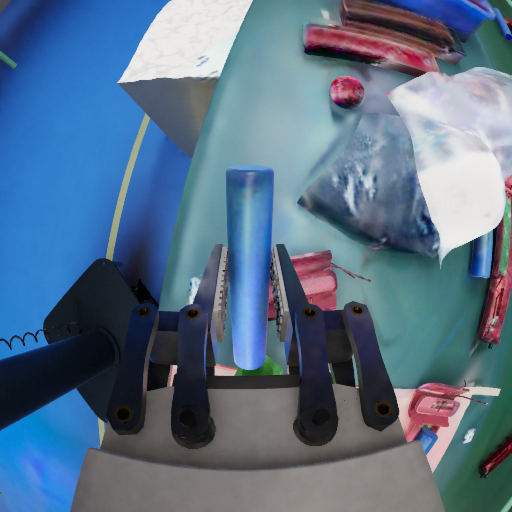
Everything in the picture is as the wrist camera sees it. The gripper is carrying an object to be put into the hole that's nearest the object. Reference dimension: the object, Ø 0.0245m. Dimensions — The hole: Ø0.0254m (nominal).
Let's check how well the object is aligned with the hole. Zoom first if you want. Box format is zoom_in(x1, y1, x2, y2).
zoom_in(170, 280, 340, 450)
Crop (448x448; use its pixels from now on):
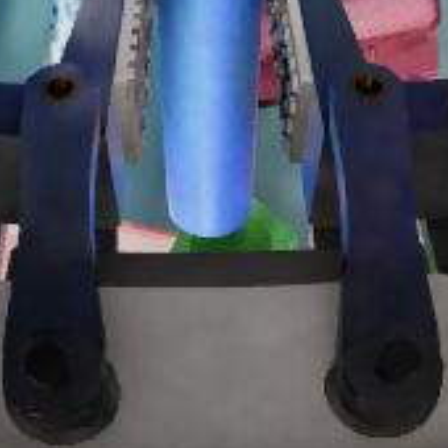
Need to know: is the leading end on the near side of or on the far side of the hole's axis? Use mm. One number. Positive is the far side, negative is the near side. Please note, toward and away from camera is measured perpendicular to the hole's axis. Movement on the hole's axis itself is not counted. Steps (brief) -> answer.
Leading end at (210, 209), hole at (230, 245)
Gap along the axis ≈ 11.9 mm
Pushed straight in, it lands at (216, 232)
Its miss has a component of 16.4 px to the far side
Scale that way ≈ 2.52 px/mm
Offset = 16.4 / 2.52 = 6.5 mm
Final answer: 6.5
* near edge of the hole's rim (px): (239, 278)
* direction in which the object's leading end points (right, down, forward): [-0.01, 0.88, 0.47]
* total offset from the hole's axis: 7.2 mm
